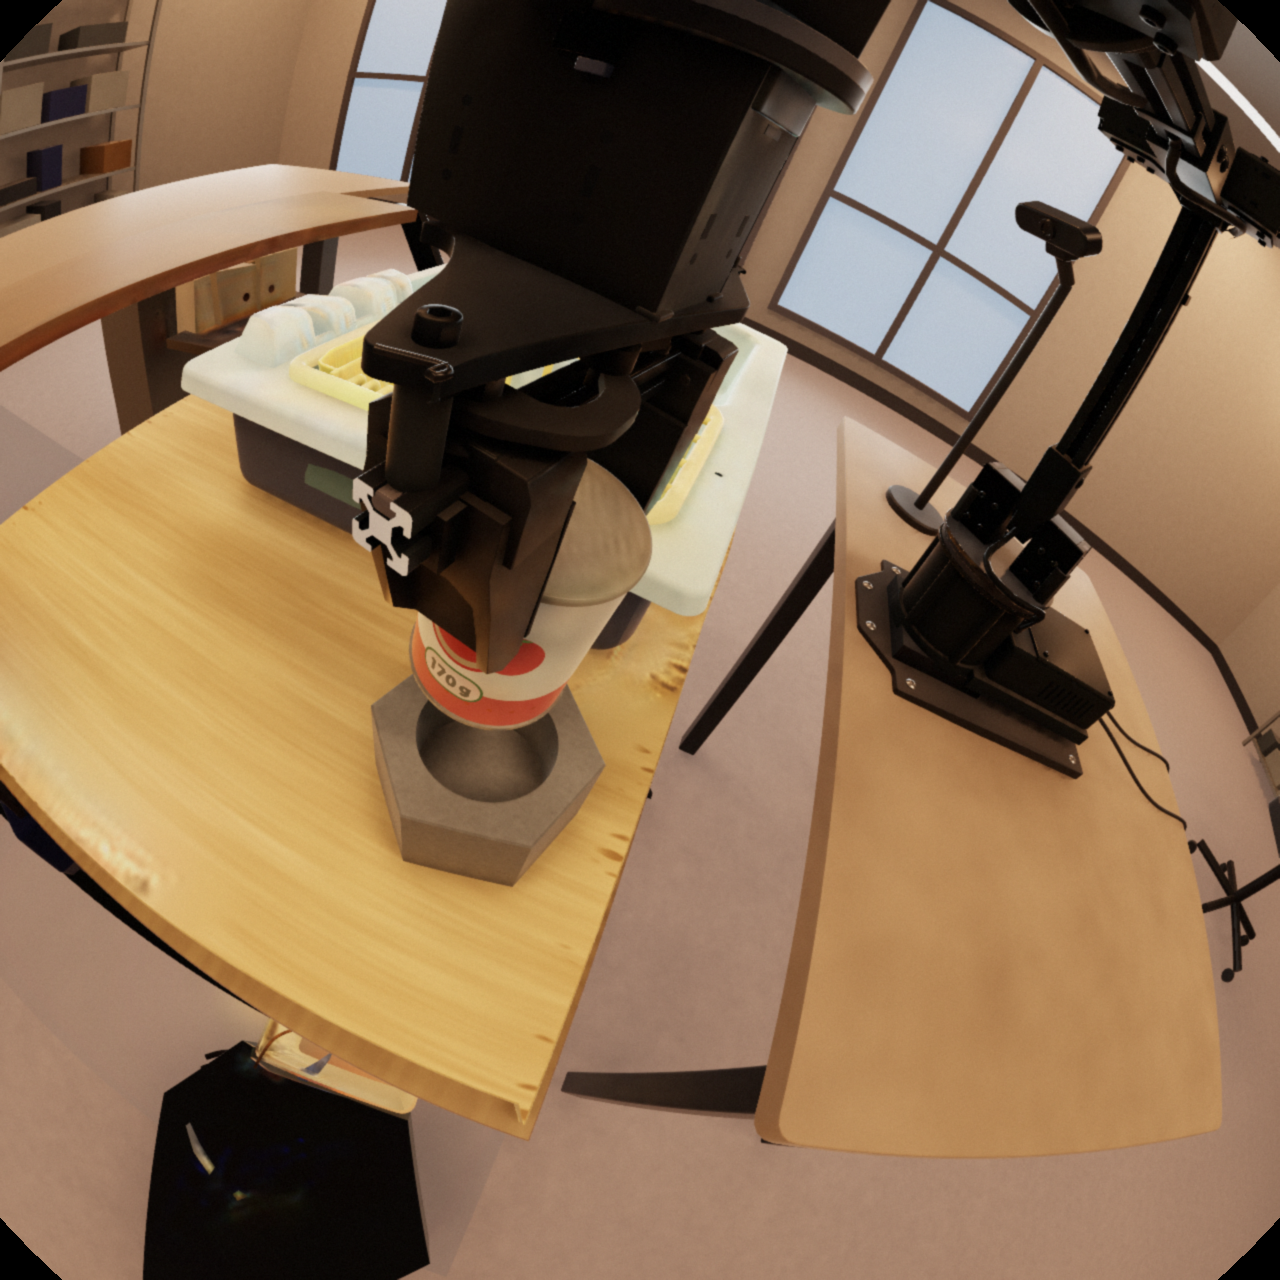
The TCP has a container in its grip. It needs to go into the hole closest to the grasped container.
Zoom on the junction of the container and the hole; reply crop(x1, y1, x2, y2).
crop(350, 530, 690, 870)
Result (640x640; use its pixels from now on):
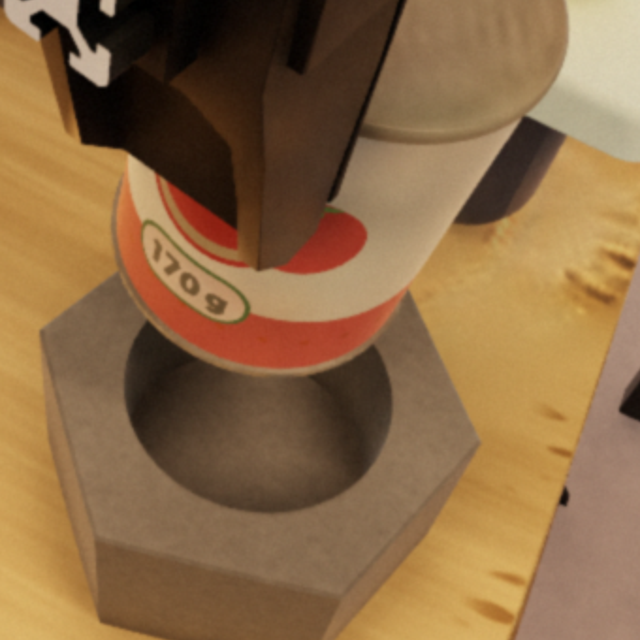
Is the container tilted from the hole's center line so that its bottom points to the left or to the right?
Left
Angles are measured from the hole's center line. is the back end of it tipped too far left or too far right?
right
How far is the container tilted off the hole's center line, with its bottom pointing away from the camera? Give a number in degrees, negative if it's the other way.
6
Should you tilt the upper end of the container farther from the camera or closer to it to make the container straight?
farther
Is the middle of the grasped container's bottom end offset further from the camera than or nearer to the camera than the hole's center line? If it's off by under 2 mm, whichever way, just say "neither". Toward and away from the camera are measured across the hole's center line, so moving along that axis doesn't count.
Further
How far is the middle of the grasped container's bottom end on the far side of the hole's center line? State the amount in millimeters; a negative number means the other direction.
3.0
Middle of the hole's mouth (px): x=259, y=388
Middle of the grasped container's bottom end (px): x=262, y=237
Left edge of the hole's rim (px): x=127, y=357
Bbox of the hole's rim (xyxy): [123, 277, 391, 512]
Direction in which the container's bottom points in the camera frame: [-0.41, 0.53, 0.74]
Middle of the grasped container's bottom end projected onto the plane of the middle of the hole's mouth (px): x=236, y=367
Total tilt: 8°
